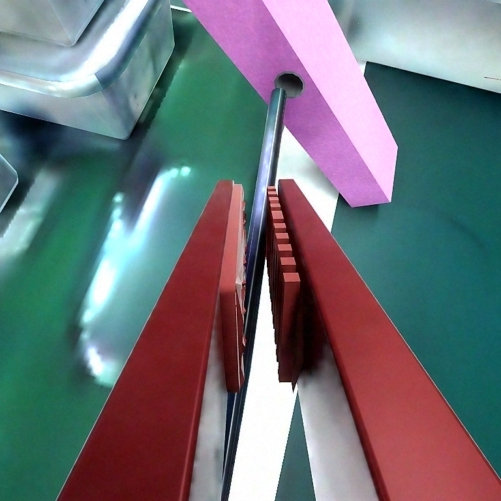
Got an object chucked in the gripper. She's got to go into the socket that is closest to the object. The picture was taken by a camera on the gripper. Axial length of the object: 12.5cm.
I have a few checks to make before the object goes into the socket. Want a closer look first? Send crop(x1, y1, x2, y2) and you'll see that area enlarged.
crop(240, 50, 350, 160)
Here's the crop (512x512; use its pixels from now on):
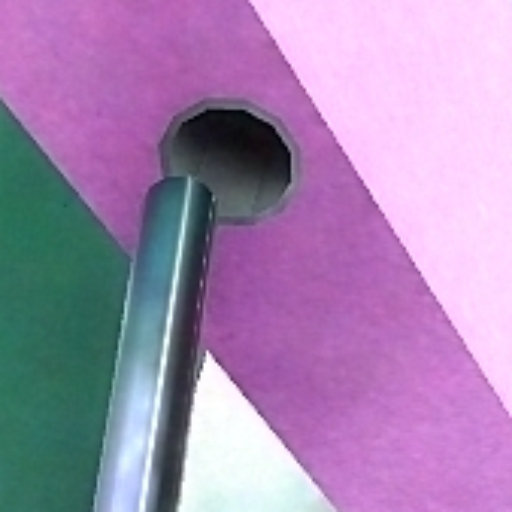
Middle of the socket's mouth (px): (229, 164)
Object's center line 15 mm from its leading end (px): (158, 360)
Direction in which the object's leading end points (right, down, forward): [0.14, -0.93, 0.33]
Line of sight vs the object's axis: 42°
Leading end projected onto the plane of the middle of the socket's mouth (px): (188, 174)

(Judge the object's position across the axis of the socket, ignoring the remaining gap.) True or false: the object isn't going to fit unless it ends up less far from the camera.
True

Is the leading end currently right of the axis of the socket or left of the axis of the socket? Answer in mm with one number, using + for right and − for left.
-2.7

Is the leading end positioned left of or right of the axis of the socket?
Left

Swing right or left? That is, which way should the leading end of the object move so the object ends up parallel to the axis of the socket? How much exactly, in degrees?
Right, 7°

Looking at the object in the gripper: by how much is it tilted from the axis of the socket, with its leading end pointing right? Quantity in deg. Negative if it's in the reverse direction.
-7
